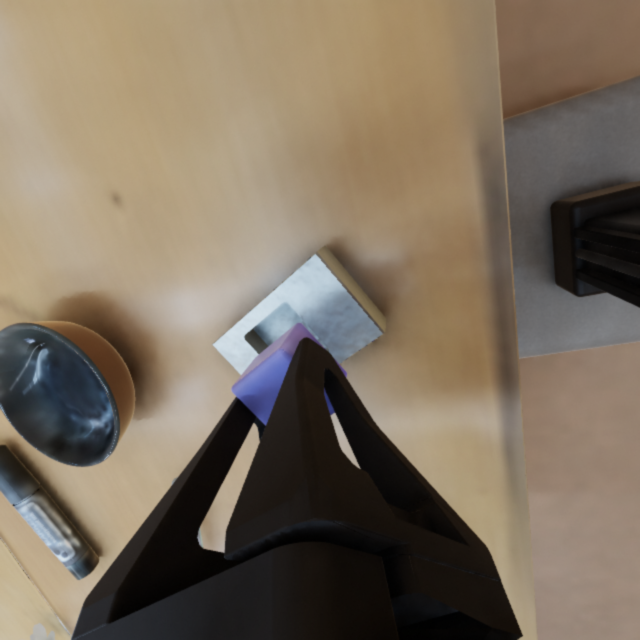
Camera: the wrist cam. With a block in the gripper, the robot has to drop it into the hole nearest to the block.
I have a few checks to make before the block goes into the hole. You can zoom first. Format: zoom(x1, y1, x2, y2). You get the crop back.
zoom(240, 270, 450, 480)
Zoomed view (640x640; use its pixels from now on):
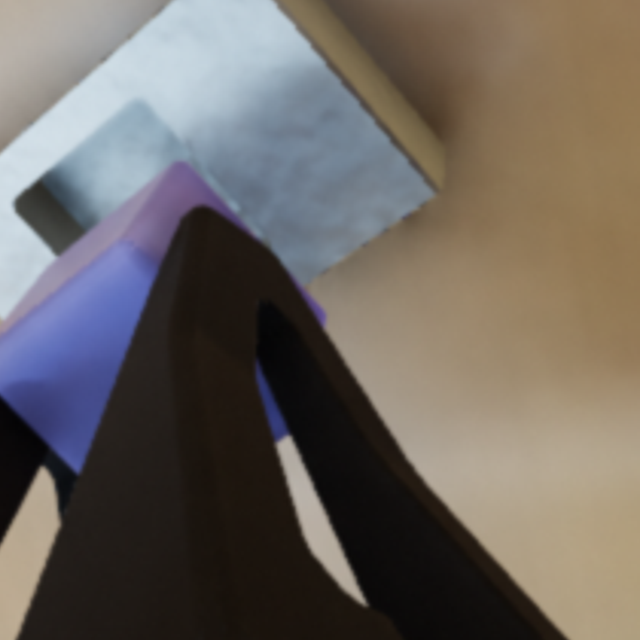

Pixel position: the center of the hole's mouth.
(139, 226)

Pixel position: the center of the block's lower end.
(185, 290)

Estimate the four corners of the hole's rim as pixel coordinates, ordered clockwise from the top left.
(7, 203), (138, 92), (277, 250), (140, 347)

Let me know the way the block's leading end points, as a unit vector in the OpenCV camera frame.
[0.19, -0.35, 0.92]

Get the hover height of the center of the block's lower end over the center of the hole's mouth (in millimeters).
16 mm

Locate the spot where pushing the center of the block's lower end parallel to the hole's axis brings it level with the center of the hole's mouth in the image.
(211, 241)

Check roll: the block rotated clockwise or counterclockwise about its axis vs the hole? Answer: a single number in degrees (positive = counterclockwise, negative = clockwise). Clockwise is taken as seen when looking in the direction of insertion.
+1

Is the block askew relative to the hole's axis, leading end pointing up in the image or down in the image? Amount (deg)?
0 deg

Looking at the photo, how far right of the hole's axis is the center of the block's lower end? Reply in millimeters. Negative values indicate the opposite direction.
+11

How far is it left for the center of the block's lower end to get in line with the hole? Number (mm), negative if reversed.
+11

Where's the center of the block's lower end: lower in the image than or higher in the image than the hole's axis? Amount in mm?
lower, 1 mm

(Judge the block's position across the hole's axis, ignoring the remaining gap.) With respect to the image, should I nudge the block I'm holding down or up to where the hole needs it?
up

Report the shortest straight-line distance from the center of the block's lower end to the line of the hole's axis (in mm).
12 mm
